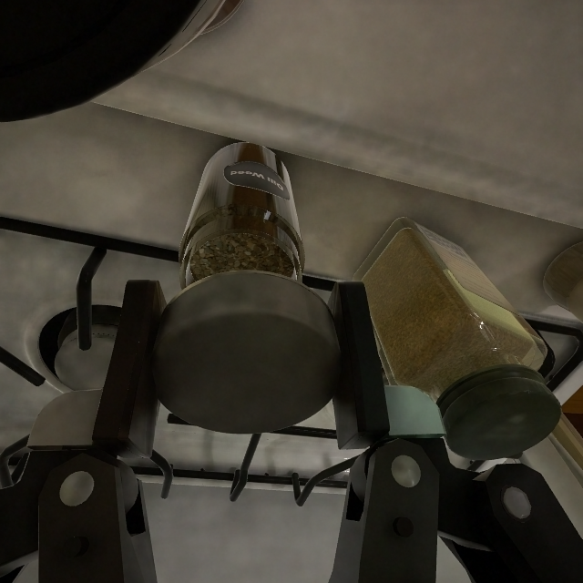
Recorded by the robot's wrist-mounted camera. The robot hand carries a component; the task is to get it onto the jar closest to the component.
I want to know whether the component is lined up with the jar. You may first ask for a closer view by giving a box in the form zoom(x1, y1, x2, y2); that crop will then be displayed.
zoom(30, 180, 380, 530)
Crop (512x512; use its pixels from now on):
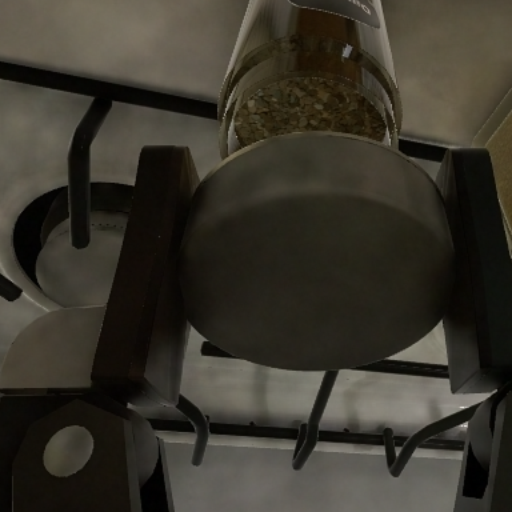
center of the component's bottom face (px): (320, 234)
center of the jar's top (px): (310, 151)
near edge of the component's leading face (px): (325, 129)
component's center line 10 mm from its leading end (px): (319, 278)
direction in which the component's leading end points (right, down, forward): [-0.08, -0.62, 0.78]
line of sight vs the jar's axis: 35°
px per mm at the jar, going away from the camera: 3.7
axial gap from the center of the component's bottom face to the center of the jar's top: 0.029 m
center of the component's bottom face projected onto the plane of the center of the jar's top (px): (322, 142)

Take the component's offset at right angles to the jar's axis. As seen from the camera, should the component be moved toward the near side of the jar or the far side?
far

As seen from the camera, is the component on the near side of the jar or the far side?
near

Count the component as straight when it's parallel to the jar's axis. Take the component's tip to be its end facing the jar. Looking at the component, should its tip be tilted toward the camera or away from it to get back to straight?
away
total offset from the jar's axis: 0.004 m
